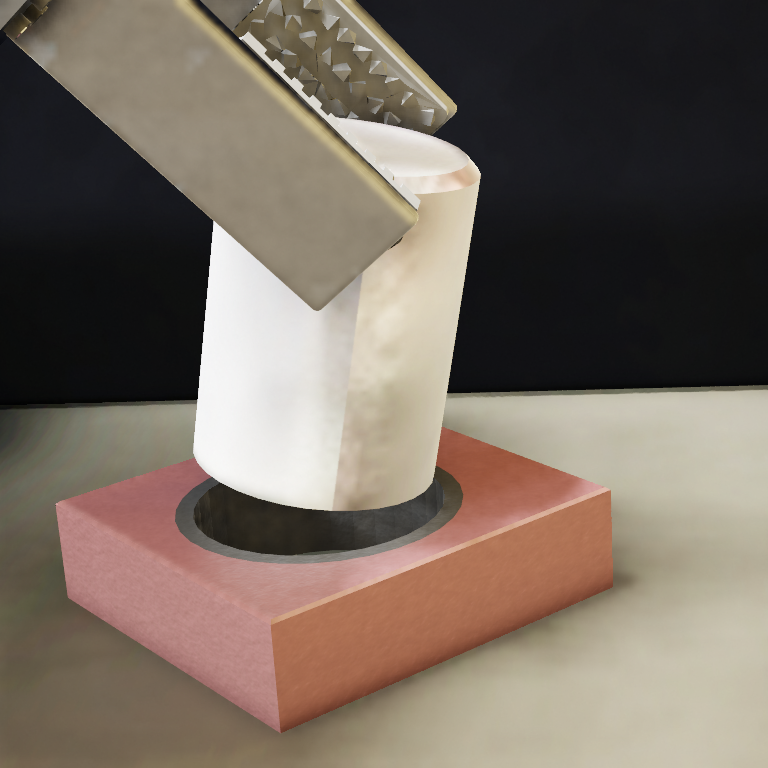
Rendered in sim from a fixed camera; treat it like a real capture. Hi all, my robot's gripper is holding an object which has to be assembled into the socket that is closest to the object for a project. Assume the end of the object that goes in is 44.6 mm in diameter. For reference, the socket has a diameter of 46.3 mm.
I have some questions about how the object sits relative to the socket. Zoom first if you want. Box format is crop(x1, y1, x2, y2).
crop(90, 260, 530, 700)
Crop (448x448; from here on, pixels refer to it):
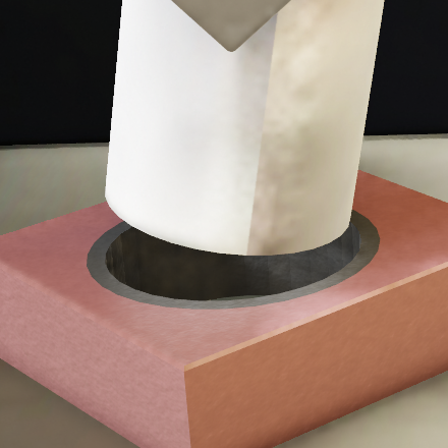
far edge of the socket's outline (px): [229, 200]

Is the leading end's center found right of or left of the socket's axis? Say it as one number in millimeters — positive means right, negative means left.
0

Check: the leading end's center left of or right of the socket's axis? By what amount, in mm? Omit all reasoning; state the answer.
0 mm

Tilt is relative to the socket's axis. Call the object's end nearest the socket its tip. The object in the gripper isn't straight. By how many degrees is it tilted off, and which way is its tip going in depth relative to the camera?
2°, tip away from the camera
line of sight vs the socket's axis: 67°
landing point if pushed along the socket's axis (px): [230, 244]
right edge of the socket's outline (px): [361, 236]
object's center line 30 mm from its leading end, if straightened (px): [214, 48]

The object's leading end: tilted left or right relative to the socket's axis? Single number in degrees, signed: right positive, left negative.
-11
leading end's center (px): [227, 207]
